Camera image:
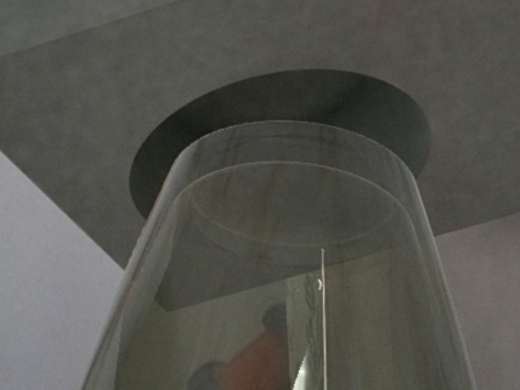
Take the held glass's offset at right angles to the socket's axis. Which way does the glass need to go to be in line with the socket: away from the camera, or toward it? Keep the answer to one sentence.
It needs to go away from the camera.
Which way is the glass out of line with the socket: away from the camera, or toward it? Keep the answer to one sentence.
It is out of line toward the camera.
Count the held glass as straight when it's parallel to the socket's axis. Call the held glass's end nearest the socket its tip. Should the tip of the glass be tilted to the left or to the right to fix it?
The tip should be tilted to the left.
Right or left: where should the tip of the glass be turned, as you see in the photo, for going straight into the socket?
left
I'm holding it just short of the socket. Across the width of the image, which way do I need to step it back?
To the left.
